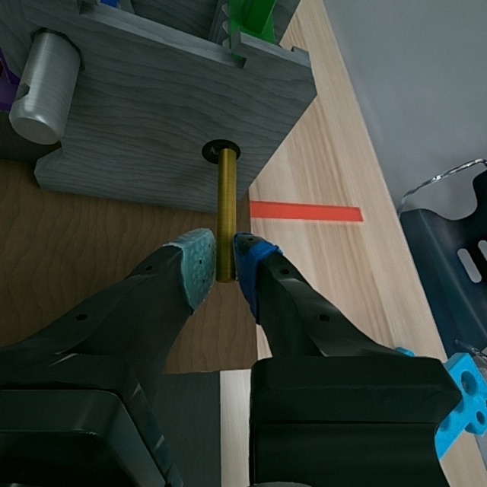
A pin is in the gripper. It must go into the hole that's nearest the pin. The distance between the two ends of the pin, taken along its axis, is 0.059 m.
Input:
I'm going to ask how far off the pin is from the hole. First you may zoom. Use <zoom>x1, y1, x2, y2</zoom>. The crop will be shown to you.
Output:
<zoom>150, 120, 260, 230</zoom>
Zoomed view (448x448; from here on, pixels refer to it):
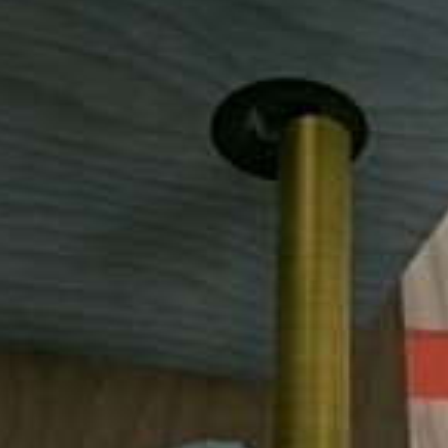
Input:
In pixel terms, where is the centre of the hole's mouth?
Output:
[290, 132]
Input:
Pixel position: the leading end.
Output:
[314, 134]
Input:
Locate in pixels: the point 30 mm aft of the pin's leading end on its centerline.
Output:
[311, 379]
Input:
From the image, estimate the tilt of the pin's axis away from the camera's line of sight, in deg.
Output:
55°
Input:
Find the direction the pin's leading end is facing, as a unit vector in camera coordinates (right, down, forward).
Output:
[-0.01, -0.95, 0.31]
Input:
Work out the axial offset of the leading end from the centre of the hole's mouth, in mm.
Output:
1 mm
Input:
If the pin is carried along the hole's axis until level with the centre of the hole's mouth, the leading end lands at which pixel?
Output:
[314, 128]
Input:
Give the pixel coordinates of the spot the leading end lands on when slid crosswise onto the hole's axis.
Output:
[290, 137]
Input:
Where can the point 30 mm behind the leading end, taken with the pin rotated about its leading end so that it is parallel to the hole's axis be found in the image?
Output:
[313, 372]
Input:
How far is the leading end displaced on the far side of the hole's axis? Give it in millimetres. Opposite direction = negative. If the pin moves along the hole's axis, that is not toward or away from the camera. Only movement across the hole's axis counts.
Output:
-1
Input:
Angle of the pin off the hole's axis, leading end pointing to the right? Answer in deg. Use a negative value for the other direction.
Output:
0
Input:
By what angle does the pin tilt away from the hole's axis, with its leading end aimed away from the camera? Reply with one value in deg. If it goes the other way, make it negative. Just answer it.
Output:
-3
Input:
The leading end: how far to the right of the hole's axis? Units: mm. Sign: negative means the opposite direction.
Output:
+3
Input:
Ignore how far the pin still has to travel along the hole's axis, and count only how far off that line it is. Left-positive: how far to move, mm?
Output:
3 mm
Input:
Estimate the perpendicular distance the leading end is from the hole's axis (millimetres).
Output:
3 mm
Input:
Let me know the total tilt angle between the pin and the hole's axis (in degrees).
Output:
3°
